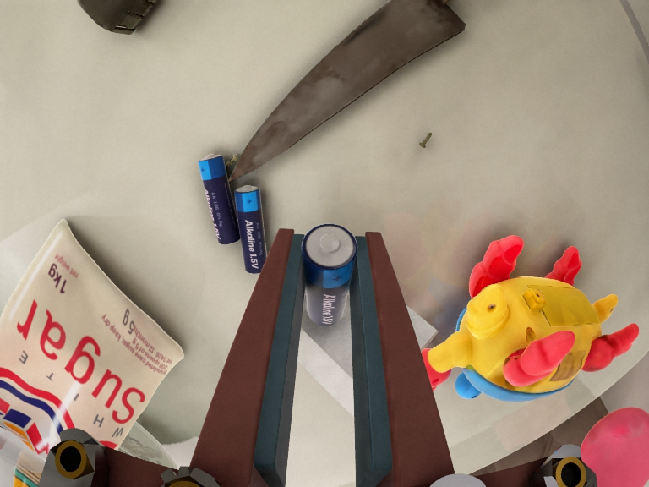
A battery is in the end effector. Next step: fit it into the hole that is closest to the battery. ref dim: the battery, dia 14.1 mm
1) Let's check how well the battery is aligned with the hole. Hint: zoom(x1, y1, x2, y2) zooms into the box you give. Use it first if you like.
zoom(230, 170, 450, 390)
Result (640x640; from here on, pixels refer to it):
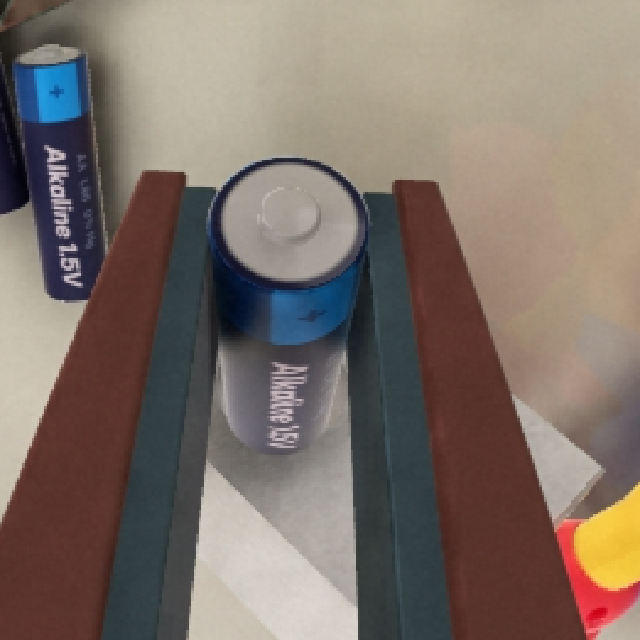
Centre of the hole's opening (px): [282, 384]
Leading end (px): [278, 406]
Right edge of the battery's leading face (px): [330, 409]
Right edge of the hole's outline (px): [348, 387]
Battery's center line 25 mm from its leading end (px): [282, 332]
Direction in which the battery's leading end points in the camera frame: [-0.02, 0.52, 0.86]
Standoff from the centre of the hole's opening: 3.2 mm
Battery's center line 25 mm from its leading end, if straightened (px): [283, 302]
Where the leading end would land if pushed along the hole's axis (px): [277, 417]

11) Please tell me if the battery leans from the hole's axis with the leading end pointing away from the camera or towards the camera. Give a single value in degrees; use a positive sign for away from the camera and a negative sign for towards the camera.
9

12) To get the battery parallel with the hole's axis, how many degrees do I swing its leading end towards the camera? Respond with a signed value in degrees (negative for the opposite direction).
9

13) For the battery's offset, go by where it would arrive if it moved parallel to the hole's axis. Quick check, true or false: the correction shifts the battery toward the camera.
False

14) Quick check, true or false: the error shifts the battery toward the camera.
True
